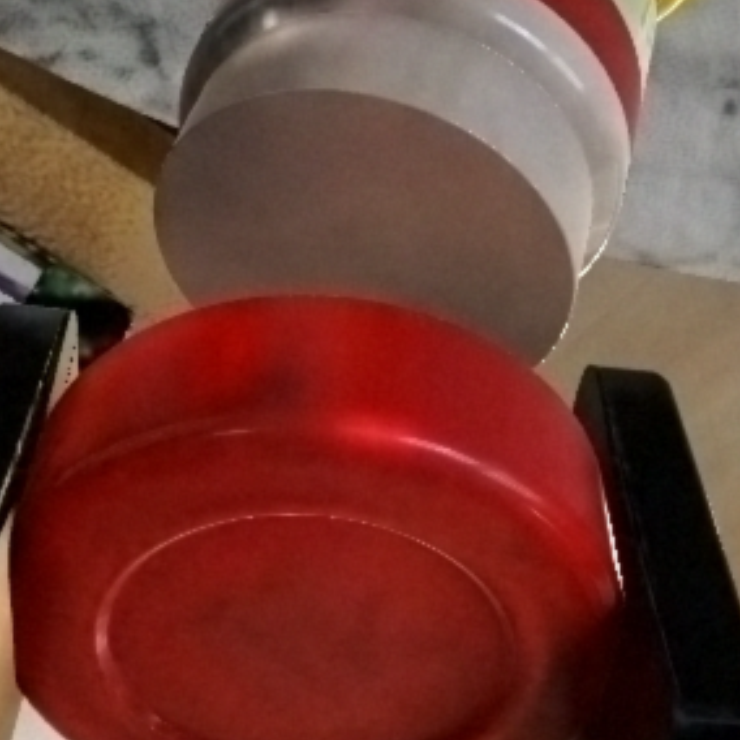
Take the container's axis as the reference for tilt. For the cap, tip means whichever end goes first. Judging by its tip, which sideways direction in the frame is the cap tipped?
Left
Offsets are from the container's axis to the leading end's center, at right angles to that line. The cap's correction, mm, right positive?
-4 mm
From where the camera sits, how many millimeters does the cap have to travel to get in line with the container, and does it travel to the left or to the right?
4 mm, to the left
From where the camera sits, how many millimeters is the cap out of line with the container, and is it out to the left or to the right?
4 mm, to the right
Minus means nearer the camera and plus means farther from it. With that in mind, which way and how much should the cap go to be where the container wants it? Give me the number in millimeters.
+1 mm
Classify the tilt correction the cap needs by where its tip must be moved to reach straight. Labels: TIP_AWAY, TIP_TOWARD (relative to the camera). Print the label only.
TIP_TOWARD
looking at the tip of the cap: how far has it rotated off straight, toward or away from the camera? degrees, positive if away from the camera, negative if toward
+10.9°
